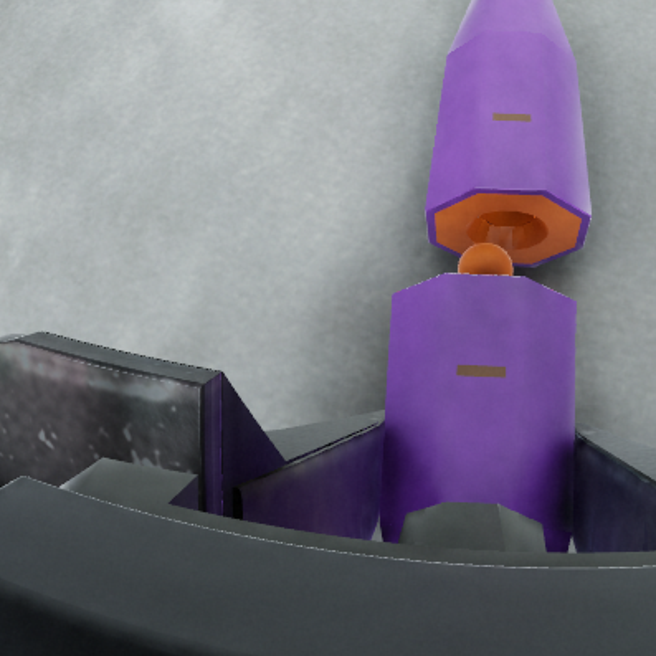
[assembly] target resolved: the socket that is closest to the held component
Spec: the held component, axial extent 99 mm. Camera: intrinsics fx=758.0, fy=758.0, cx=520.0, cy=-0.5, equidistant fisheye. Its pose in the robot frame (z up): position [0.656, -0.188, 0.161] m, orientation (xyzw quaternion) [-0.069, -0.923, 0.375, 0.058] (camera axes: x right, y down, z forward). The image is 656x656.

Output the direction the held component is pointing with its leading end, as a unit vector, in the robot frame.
[-0.18, -0.98, -0.05]

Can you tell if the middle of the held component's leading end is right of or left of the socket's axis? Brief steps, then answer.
Leading end at (486, 246), socket at (507, 230)
Gap along the axis ≈ 5.4 mm
Pushed straight in, it lands at (487, 223)
Its miss has a component of 20.3 px left
Scale that way ≈ 4.8 px/mm
Offset = 20.3 / 4.8 = 4.2 mm
=> Left

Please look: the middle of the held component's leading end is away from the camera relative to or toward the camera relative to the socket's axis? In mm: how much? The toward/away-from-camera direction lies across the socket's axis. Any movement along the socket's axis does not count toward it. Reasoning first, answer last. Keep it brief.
Leading end at (486, 246), socket at (507, 230)
Gap along the axis ≈ 5.4 mm
Pushed straight in, it lands at (487, 223)
Its miss has a component of 7.0 px toward the camera
Scale that way ≈ 2.26 px/mm
Offset = 7.0 / 2.26 = 3.1 mm
=> 3.1 mm toward

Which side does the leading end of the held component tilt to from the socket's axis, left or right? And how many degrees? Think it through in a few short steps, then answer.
Leading end at (486, 246)
30 mm back along its center line: (481, 385)
If it were straight, that would be at (481, 386)
The difference has a component of 0.4 px left
At about 5.47 px/mm, that's 0.4 / 5.47 = 0.1 mm
Its rear end leans asin(0.1 / 30) = 0° that way
=> 0°

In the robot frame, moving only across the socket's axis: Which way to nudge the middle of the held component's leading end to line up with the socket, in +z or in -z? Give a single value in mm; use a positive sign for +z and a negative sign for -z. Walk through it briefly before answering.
Move right ≈ 4.2 mm, along [-0.98, 0.18, 0.02]
Move away from the camera ≈ 3.1 mm, along [-0.01, 0.02, -1.00]
z: 4.2 × 0.02 + 3.1 × -1.0 = -3.0 mm
=> -3.0

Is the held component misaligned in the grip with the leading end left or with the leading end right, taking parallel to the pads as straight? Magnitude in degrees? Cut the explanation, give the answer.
1° left

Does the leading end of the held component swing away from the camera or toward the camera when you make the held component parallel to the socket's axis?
Toward

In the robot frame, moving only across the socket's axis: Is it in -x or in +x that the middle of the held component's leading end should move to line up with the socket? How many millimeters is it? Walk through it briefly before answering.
Move right ≈ 4.2 mm, along [-0.98, 0.18, 0.02]
Move away from the camera ≈ 3.1 mm, along [-0.01, 0.02, -1.00]
x: 4.2 × -0.98 + 3.1 × -0.01 = -4.1 mm
=> 4.1 mm -x

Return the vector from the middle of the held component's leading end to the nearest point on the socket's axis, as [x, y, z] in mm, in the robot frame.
[-4.2, 0.8, -3.0]

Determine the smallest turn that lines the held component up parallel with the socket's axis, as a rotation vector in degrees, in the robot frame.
[-2, 0, 0]

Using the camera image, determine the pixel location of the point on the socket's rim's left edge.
(467, 229)

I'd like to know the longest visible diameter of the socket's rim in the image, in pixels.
78

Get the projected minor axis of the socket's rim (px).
37

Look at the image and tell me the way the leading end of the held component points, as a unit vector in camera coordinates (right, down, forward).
[0.01, -0.68, 0.74]

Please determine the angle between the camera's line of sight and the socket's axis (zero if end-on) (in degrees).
62
